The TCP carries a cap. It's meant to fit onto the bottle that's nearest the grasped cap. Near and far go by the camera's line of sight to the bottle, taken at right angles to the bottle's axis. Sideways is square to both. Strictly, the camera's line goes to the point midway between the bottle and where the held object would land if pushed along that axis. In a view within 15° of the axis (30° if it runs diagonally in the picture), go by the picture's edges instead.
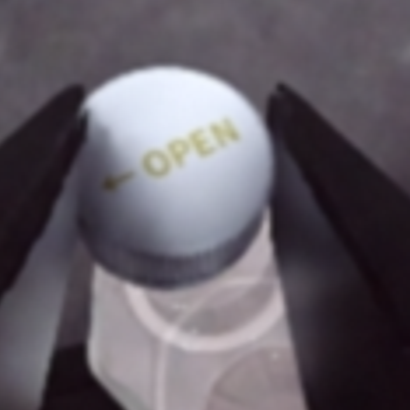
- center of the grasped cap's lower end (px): [165, 198]
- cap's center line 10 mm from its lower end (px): [167, 171]
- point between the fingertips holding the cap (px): [168, 122]
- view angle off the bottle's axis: 24 deg
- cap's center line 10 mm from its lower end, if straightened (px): [151, 169]
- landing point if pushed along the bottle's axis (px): [179, 226]
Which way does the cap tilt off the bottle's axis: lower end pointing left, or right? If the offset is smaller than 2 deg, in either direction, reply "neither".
left
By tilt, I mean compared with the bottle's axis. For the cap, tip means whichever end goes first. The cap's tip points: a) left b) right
a
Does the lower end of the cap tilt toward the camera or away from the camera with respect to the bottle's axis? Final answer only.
away
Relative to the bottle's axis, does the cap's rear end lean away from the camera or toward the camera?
toward
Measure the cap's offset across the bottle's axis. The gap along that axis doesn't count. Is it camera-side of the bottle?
No.
